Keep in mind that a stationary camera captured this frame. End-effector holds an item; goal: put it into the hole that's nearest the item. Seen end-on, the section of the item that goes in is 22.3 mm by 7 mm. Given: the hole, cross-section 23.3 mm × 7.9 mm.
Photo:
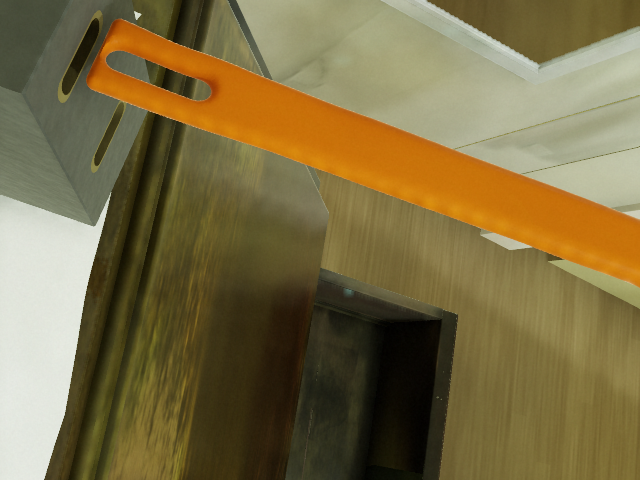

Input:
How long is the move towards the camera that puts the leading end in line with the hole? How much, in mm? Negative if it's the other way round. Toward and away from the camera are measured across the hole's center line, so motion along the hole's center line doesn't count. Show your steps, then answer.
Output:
Leading end at (98, 51), hole at (81, 56)
Gap along the axis ≈ 3.8 mm
Pushed straight in, it lands at (85, 47)
Its miss has a component of 1.1 px away from the camera
Scale that way ≈ 1.4 px/mm
Offset = 1.1 / 1.4 = 0.8 mm
So: +0.8
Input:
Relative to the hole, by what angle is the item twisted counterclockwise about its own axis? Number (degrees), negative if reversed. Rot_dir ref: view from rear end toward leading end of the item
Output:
-4
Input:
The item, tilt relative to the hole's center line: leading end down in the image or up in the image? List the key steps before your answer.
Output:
Leading end at (98, 51)
50 mm back along its center line: (275, 119)
If it were straight, that would be at (276, 112)
The difference has a component of 7.1 px down in the image
At about 3.73 px/mm, that's 7.1 / 3.73 = 1.9 mm
Its rear end leans asin(1.9 / 50) = 2° that way, so its leading end points up in the image
So: up
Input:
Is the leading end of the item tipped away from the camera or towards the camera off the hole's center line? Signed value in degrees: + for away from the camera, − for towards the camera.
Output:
-10
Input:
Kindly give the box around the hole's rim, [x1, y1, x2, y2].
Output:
[61, 17, 99, 95]
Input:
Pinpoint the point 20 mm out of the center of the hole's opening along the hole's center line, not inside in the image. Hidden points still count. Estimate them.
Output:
(152, 80)
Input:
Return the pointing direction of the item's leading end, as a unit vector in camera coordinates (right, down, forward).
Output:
[-0.93, -0.33, -0.17]
